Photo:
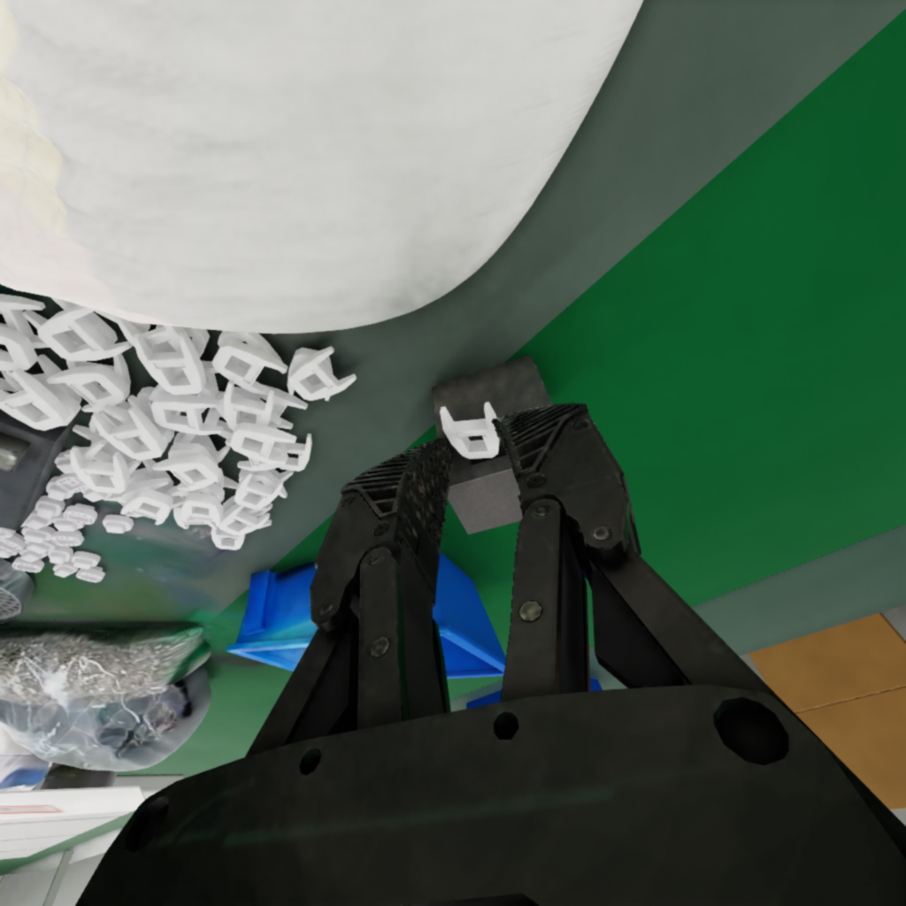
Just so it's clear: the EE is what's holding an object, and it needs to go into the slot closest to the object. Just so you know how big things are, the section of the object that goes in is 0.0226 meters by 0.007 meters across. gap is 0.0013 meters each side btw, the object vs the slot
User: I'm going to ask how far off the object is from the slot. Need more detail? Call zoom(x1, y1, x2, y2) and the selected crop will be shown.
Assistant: zoom(410, 380, 540, 510)
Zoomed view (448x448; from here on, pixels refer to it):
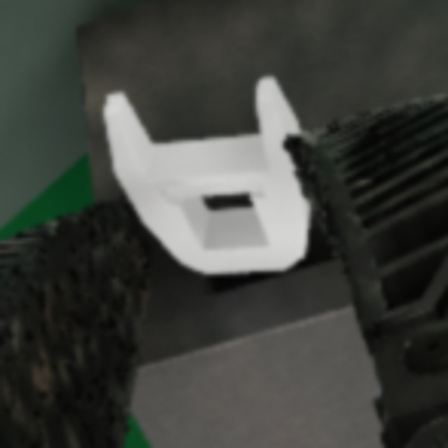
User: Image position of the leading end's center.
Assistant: [249, 253]
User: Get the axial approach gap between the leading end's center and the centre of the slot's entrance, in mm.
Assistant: 1.5 mm
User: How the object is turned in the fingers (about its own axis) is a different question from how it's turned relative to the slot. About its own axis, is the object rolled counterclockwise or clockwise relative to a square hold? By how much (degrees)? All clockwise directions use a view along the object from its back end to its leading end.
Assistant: clockwise, 16 degrees
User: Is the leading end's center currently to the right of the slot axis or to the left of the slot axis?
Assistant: left
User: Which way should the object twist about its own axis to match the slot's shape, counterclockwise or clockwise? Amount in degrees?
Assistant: counterclockwise, 17 degrees
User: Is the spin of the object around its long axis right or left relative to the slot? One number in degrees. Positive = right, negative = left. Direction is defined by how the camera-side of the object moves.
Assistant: -17
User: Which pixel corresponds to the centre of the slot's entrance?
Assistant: [287, 245]
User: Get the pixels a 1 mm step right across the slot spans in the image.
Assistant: 7.4
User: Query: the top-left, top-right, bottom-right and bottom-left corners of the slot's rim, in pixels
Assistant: [193, 246], [370, 193], [385, 244], [202, 298]
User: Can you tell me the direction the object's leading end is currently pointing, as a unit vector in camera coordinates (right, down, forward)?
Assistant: [0.30, 0.59, 0.75]
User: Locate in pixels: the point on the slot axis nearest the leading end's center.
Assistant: [284, 238]
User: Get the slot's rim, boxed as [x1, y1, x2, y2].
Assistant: [193, 193, 385, 298]
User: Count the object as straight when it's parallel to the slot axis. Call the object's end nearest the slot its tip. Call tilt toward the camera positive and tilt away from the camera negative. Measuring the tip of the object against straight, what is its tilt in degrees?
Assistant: -4°
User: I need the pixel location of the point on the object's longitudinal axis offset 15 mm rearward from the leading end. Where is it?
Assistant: [219, 183]
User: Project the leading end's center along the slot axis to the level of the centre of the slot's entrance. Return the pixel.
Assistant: [252, 260]
